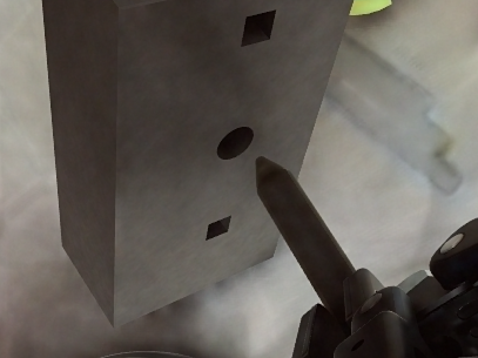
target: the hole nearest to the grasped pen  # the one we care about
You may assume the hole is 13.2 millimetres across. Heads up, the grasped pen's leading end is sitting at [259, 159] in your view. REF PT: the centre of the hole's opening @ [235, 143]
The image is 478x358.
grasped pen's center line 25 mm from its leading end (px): [293, 213]
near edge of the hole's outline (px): [227, 133]
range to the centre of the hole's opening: 22.6 cm
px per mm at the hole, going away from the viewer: 1.8
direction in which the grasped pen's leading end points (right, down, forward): [-0.43, -0.71, 0.56]
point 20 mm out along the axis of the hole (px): [271, 188]
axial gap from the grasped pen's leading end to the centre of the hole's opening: 8.5 mm
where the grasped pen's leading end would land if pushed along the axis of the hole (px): [244, 140]
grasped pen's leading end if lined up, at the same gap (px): [250, 162]
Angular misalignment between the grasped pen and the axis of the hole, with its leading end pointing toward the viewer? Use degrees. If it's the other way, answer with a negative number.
-13
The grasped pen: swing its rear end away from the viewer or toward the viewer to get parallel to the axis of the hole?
away
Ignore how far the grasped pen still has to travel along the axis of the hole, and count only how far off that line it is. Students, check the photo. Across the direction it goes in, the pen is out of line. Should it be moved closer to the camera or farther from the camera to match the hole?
Closer
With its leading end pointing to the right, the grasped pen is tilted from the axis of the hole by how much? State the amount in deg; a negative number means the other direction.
5
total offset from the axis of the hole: 3.4 mm
